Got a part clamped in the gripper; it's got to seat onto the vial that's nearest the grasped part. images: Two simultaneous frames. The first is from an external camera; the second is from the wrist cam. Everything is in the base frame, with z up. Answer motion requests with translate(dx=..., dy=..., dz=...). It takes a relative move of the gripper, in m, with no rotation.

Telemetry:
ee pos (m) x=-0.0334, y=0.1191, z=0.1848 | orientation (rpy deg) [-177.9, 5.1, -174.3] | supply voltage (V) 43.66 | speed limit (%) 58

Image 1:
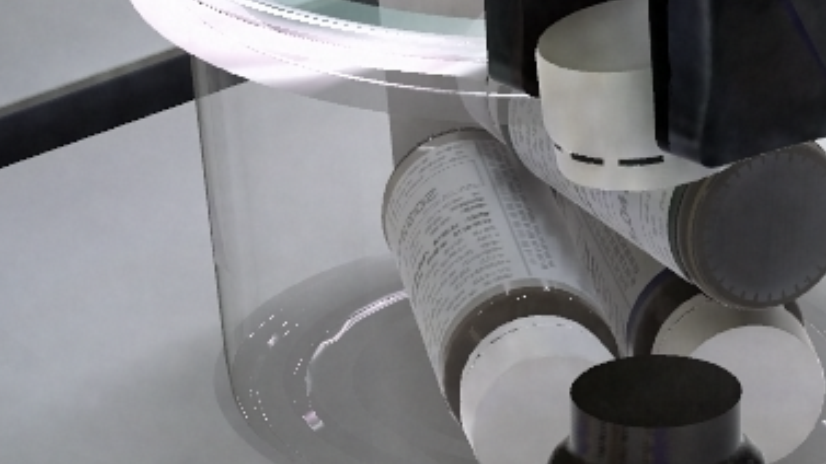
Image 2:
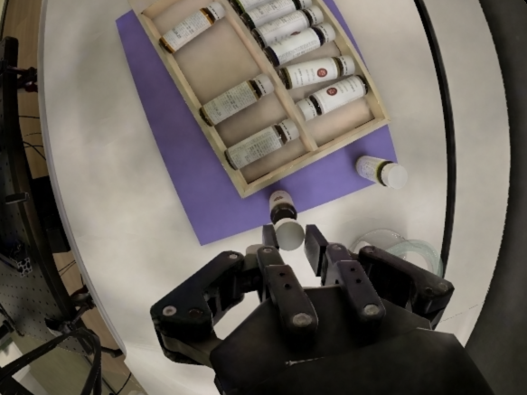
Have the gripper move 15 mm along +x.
translate(dx=0.0150, dy=0.0000, dz=0.0000)
